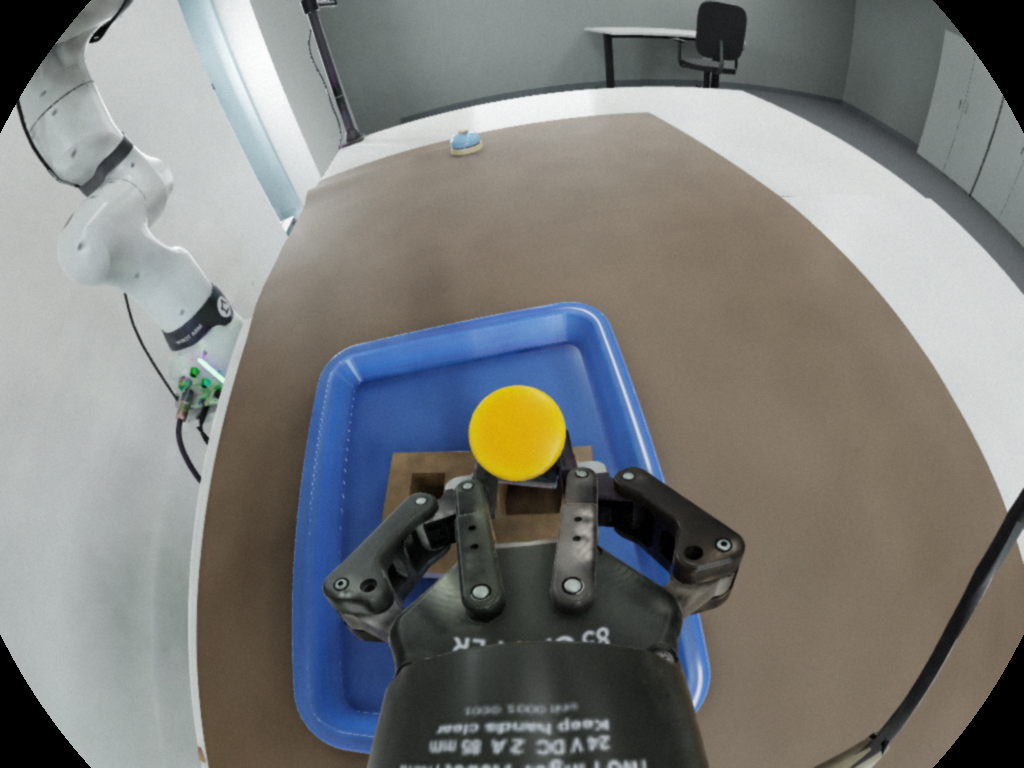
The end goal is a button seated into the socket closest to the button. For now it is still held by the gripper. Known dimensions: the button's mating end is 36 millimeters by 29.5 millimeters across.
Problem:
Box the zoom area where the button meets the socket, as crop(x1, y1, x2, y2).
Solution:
crop(420, 300, 650, 530)
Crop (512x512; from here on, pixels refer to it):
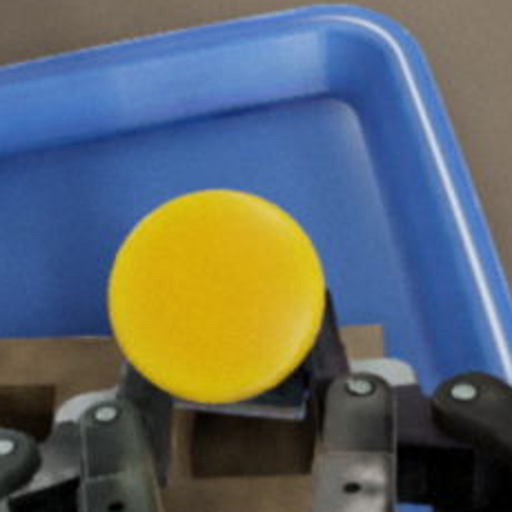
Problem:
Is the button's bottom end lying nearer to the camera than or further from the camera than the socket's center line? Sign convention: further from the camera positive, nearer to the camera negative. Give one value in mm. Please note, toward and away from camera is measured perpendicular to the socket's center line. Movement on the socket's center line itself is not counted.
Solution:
5
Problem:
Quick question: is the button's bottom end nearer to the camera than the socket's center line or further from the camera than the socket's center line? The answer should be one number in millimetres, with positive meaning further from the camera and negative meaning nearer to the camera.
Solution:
5
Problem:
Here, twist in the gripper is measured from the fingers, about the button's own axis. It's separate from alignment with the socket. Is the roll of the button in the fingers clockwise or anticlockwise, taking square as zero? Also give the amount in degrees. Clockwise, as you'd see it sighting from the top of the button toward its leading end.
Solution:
12.5 deg clockwise
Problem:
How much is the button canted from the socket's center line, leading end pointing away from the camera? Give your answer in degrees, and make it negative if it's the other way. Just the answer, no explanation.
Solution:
14.7
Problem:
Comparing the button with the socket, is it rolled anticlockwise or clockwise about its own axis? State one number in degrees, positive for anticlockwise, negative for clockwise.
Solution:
-7.4
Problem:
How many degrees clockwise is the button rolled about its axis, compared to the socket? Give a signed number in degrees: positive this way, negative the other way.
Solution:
7.4
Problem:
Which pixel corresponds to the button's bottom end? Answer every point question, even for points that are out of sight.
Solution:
[246, 361]
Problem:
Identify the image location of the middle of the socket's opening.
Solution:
[245, 419]
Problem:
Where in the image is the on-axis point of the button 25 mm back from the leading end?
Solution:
[238, 344]
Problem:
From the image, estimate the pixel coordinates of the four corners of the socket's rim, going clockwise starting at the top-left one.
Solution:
[177, 367], [316, 361], [319, 474], [172, 478]
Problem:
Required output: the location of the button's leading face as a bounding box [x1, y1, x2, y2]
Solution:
[172, 302, 319, 421]
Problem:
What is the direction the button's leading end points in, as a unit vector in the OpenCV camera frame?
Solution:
[0.12, 0.35, 0.93]
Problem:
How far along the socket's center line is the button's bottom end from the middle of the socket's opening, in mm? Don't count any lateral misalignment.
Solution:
27 mm
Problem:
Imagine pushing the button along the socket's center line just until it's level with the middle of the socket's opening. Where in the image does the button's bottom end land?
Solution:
[256, 399]
